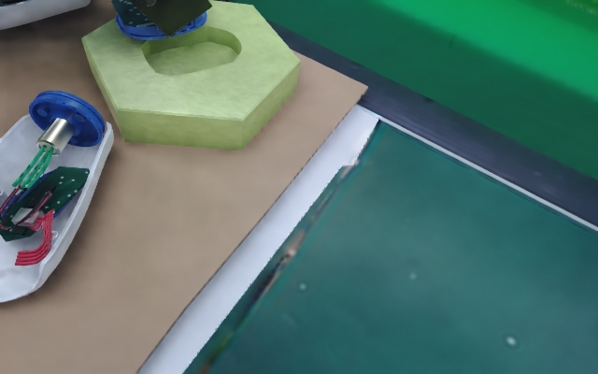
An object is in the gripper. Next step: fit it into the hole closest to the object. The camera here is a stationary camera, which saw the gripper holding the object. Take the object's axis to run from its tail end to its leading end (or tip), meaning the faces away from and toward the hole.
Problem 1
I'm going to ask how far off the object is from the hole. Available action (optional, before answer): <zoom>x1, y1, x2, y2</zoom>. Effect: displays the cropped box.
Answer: <zoom>20, 0, 290, 270</zoom>
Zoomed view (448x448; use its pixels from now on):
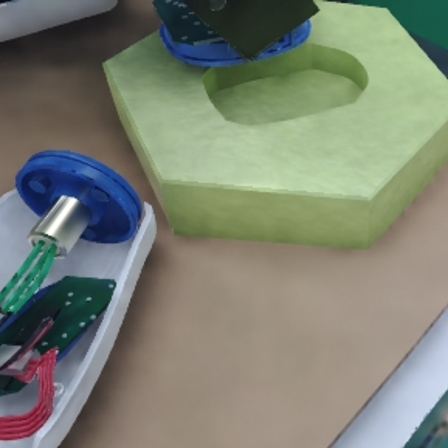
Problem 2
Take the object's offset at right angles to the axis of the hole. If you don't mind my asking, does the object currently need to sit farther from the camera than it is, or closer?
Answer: closer
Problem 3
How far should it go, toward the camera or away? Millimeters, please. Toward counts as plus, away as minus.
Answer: +22 mm
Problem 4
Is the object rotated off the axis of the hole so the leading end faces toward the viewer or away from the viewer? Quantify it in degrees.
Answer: 0 degrees
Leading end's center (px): (240,37)
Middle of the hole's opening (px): (289,81)
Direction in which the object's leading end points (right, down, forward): [-0.13, 0.59, 0.79]
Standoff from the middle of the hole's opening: 1 mm
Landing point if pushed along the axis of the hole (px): (240,41)
